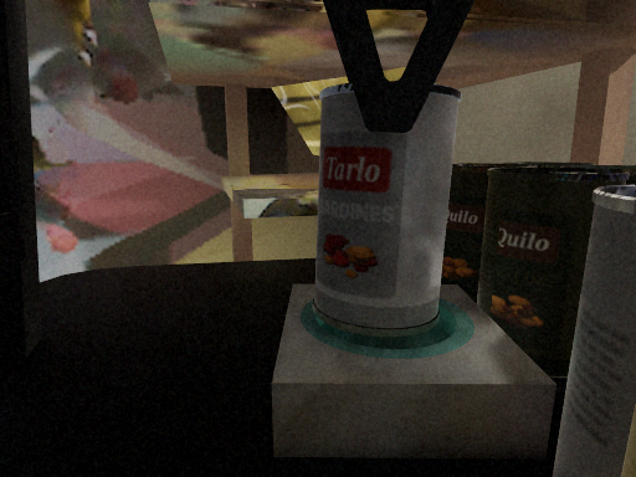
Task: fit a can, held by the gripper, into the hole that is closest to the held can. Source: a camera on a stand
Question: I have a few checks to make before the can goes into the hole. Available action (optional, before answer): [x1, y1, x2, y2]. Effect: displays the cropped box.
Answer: [260, 100, 560, 400]
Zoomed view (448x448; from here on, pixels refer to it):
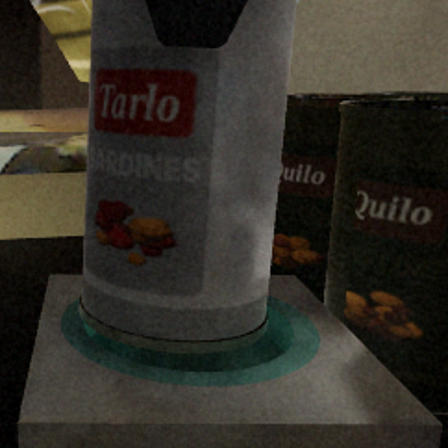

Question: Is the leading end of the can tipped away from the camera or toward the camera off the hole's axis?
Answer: toward

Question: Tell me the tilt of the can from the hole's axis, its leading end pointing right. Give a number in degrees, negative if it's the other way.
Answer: -2

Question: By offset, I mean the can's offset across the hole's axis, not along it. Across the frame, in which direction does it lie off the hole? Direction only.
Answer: left

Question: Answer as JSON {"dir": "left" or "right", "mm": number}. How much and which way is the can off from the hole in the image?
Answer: {"dir": "left", "mm": 4.3}
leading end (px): (171, 312)
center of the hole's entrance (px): (185, 321)
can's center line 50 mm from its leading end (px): (182, 137)
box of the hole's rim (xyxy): [83, 285, 293, 372]
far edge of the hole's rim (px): (186, 285)
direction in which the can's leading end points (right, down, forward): [-0.03, 0.98, 0.20]
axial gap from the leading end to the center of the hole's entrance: 2.5 mm
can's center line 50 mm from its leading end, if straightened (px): (176, 138)
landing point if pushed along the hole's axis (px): (170, 320)
